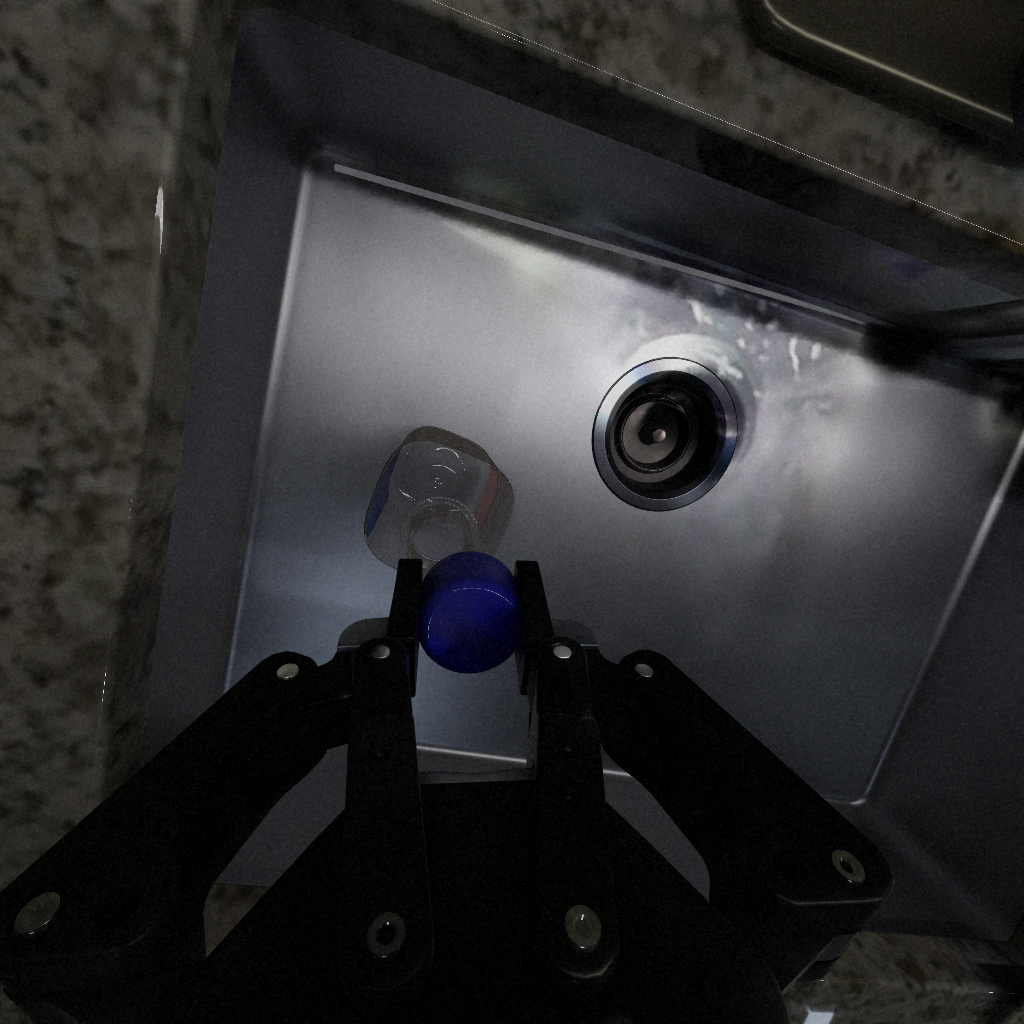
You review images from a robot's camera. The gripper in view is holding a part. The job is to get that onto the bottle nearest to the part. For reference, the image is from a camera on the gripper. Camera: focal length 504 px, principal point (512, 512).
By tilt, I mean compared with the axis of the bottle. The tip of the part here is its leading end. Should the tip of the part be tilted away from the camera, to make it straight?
Yes
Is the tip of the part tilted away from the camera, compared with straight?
No
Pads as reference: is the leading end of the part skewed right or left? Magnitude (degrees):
left, 1 degree
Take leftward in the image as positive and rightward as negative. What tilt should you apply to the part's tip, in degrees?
2°
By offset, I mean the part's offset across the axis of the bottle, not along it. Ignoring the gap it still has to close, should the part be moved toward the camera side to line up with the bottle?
Yes
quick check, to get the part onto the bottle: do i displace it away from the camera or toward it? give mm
toward the camera, 7.1 mm
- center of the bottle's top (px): (440, 548)
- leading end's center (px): (469, 595)
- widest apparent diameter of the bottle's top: 68 px
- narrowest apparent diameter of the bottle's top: 64 px
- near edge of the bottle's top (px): (437, 516)
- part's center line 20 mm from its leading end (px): (471, 627)
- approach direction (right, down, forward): [-0.14, -0.23, 0.96]
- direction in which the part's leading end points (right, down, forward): [-0.11, -0.30, 0.95]
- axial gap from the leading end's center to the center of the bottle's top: 30.6 mm
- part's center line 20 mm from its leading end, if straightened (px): (473, 623)
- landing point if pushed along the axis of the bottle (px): (464, 564)
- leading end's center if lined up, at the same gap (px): (440, 577)
